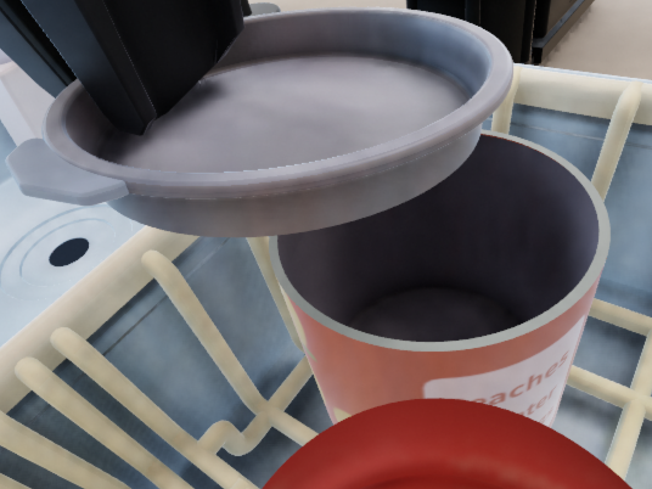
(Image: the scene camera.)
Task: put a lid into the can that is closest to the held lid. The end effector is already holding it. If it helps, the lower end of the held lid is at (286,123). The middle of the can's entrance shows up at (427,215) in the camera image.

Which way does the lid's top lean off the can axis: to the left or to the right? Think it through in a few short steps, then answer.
Bottom at (286,123)
10 mm back along its center line: (275,58)
If it were straight, that would be at (270,61)
The difference has a component of 4.7 px to the right
At about 6.92 px/mm, that's 4.7 / 6.92 = 0.7 mm
Its top leans asin(0.7 / 10) = 4° that way, so its bottom points to the left
=> right
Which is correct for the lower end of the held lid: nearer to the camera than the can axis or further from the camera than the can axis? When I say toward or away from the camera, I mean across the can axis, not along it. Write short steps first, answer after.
Bottom at (286,123), can at (427,215)
Gap along the axis ≈ 26.8 mm
Pushed straight in, it lands at (317,246)
Its miss has a component of 14.1 px nearer to the camera
Scale that way ≈ 3.45 px/mm
Offset = 14.1 / 3.45 = 4.1 mm
=> nearer
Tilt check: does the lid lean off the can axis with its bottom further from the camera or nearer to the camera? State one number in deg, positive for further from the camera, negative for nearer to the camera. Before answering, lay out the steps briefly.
Bottom at (286,123)
10 mm back along its center line: (275,58)
If it were straight, that would be at (270,61)
The difference has a component of 2.8 px further from the camera
At about 2.95 px/mm, that's 2.8 / 2.95 = 0.9 mm
Its top leans asin(0.9 / 10) = 5° that way, so its bottom points nearer to the camera
=> -5
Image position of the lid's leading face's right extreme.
(476,103)
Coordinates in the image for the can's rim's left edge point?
(276,238)
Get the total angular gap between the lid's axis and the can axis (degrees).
7 degrees
